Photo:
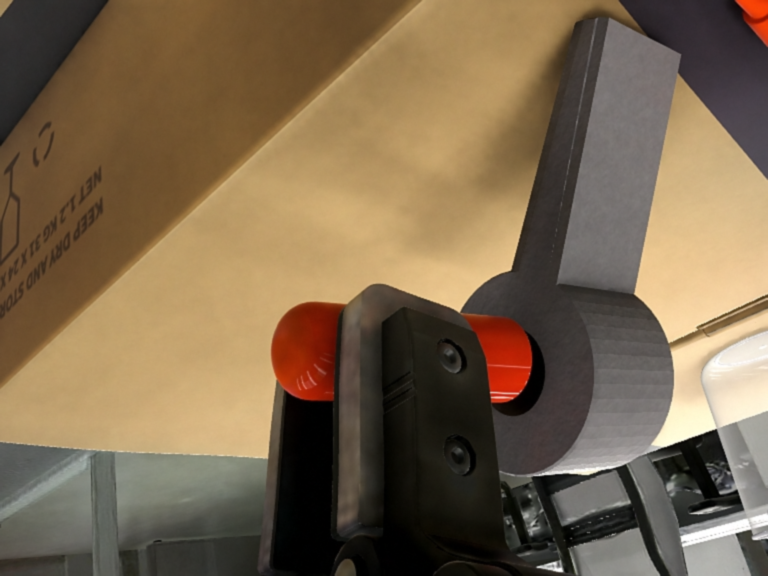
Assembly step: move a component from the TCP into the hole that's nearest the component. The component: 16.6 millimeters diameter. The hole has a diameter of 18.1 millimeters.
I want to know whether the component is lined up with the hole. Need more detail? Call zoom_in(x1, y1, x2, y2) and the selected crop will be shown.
zoom_in(220, 156, 640, 576)
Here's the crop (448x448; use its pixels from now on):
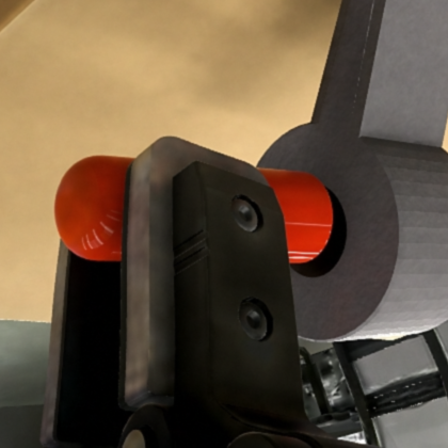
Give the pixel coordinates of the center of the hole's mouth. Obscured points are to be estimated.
(310, 229)
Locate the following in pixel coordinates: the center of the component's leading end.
(300, 216)
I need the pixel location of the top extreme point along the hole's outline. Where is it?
(311, 182)
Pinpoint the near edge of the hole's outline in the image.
(347, 231)
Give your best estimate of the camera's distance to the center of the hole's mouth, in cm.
14.5 cm
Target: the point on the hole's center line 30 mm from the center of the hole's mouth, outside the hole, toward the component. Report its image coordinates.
(185, 225)
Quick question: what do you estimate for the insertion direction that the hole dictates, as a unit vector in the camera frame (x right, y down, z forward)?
[0.81, 0.09, 0.58]
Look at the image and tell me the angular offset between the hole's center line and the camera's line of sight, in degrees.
44 degrees
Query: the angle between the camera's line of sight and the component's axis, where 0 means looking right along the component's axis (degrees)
46 degrees
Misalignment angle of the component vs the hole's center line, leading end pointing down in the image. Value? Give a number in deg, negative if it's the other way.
0
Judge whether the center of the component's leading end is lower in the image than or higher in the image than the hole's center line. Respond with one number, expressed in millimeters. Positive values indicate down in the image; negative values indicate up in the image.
-2
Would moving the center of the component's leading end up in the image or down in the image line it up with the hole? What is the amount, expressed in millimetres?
Down, 2 mm
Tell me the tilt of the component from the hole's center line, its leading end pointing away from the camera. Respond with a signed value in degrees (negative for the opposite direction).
-1
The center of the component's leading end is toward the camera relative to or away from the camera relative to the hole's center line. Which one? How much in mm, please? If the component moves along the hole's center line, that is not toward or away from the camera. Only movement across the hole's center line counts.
Toward, 4 mm
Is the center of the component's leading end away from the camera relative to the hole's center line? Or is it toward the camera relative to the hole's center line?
Toward
